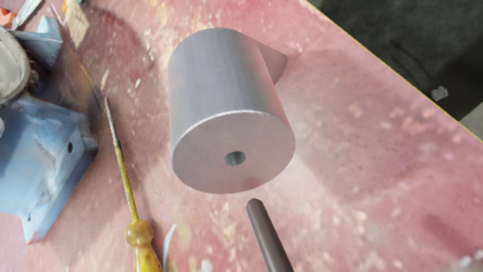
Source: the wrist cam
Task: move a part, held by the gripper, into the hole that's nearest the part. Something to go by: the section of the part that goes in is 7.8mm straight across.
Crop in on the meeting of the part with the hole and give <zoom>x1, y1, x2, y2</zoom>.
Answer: <zoom>150, 82, 340, 272</zoom>
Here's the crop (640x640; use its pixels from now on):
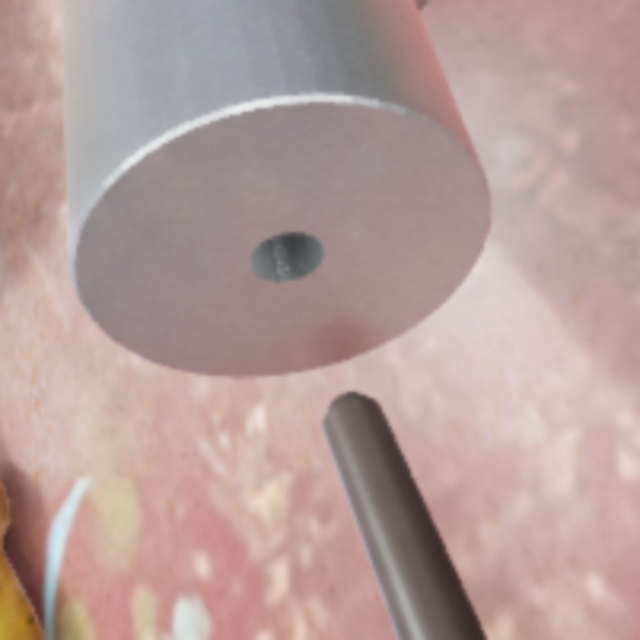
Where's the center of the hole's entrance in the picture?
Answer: (287, 258)
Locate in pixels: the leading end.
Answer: (346, 403)
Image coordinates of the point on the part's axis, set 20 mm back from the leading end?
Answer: (414, 571)
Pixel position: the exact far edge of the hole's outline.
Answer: (292, 280)
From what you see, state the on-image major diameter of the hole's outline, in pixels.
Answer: 75 px
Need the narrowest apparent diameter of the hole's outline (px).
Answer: 47 px
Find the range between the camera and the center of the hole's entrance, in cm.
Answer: 12.5 cm
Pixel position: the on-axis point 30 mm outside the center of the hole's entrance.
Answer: (337, 494)
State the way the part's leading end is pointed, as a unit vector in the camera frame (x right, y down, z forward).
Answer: [-0.30, -0.65, 0.69]
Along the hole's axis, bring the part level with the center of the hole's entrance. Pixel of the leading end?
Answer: (315, 275)
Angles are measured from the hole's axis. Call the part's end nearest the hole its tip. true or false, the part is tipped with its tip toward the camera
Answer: false
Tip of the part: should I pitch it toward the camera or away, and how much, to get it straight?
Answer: Toward, 2.2°
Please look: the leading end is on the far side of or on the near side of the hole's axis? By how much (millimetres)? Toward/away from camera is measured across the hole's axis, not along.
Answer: Far side, 4 mm
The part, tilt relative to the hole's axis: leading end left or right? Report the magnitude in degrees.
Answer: Left, 7.5°
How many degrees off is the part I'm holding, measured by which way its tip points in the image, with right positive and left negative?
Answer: -7.5°
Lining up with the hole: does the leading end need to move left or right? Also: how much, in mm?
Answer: Left, 3 mm
